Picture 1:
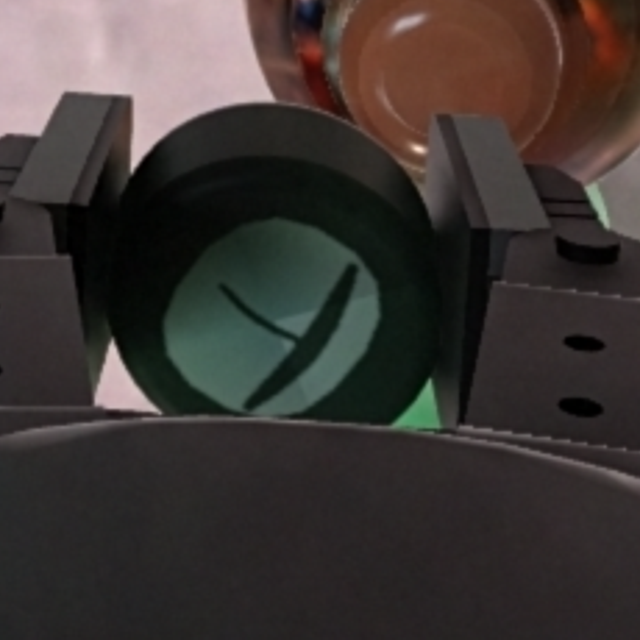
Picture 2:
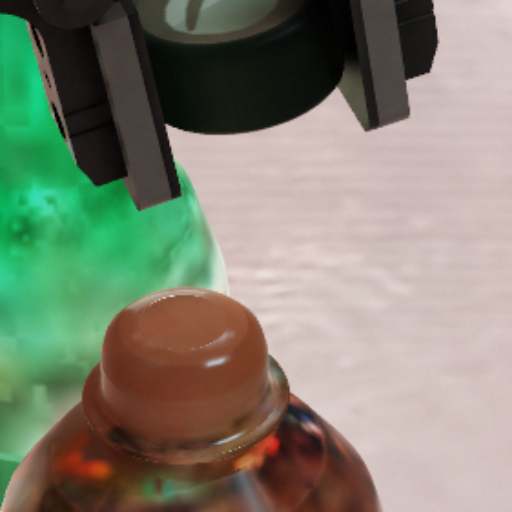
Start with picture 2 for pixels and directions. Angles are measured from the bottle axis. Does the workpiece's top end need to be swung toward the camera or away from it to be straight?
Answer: The top end needs to be swung toward the camera.
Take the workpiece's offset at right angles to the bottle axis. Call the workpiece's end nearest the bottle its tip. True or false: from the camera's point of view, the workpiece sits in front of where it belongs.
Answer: False
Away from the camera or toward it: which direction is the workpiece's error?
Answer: Away from the camera.
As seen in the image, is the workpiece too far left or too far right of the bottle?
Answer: Too far right
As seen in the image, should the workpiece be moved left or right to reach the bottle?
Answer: Left
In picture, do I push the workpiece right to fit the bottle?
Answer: No
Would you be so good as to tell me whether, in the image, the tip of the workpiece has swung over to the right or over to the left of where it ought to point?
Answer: It has swung 9.6° over to the right.
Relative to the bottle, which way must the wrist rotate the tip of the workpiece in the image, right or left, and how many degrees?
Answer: Left, 9.6 degrees
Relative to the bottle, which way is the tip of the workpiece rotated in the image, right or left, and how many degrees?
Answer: Right, 9.6 degrees
